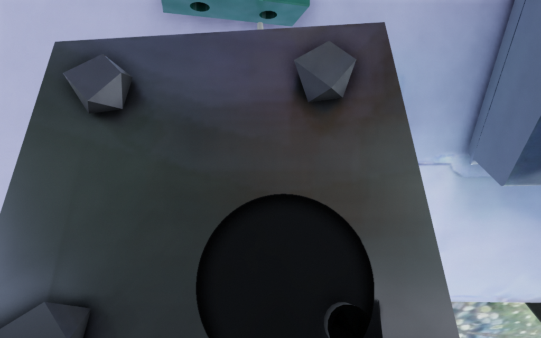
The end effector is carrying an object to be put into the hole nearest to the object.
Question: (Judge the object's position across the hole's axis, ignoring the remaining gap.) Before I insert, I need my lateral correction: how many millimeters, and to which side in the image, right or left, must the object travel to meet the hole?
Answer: 3.0 mm, right
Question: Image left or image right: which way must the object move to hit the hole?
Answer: Image right
